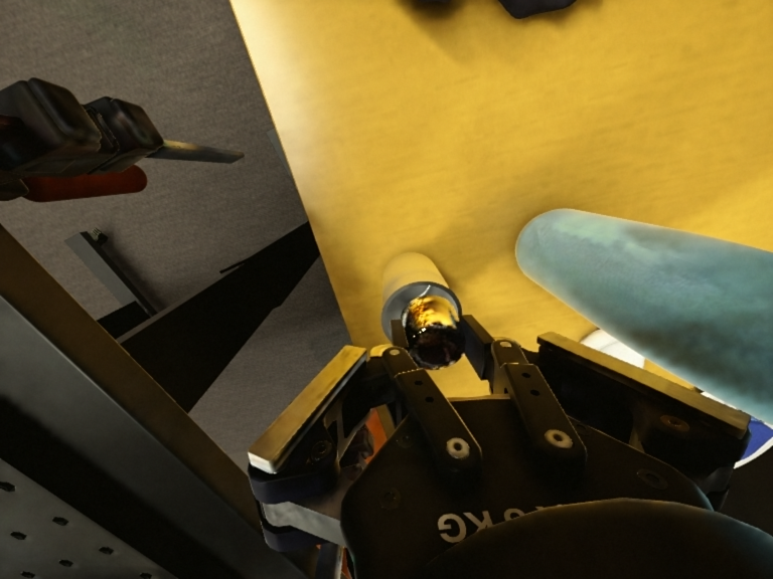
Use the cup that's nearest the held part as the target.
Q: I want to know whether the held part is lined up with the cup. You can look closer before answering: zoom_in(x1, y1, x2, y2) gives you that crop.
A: zoom_in(340, 230, 490, 380)
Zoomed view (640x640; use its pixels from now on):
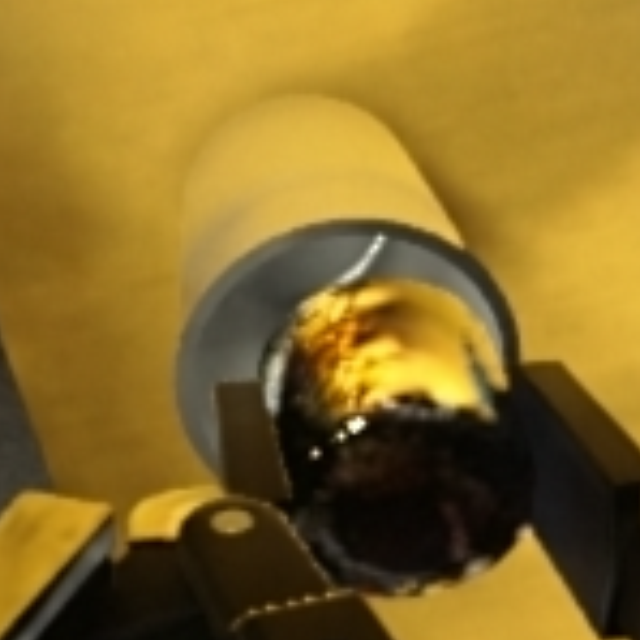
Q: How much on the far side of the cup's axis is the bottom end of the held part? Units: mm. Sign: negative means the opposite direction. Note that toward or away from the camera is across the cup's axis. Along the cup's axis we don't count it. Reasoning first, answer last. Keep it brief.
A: Leading end at (374, 374), cup at (346, 376)
Gap along the axis ≈ 7.7 mm
Pushed straight in, it lands at (367, 351)
Its miss has a component of 18.3 px to the near side
Scale that way ≈ 5.27 px/mm
Offset = 18.3 / 5.27 = 3.5 mm
Final answer: -3.5
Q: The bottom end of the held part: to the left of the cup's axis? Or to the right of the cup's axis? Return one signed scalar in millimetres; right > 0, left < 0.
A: 4.4
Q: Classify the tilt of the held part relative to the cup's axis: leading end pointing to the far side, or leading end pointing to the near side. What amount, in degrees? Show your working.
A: Leading end at (374, 374)
30 mm back along its center line: (404, 508)
If it were straight, that would be at (410, 482)
The difference has a component of 25.6 px to the far side
At about 6.08 px/mm, that's 25.6 / 6.08 = 4.2 mm
Its tail end leans asin(4.2 / 30) = 8° that way, so its leading end points to the near side
Final answer: 8° to the near side
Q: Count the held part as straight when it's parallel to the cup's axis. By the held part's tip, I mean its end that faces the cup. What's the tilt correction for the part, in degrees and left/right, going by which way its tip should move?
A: 3° left
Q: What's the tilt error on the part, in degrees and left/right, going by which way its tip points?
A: 3° right
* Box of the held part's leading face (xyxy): [256, 275, 492, 463]
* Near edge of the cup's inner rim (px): (304, 240)
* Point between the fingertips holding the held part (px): (388, 432)
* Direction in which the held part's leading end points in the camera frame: [-0.01, -0.53, 0.85]
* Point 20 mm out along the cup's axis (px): (365, 441)
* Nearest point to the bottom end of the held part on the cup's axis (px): (353, 399)
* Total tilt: 9°
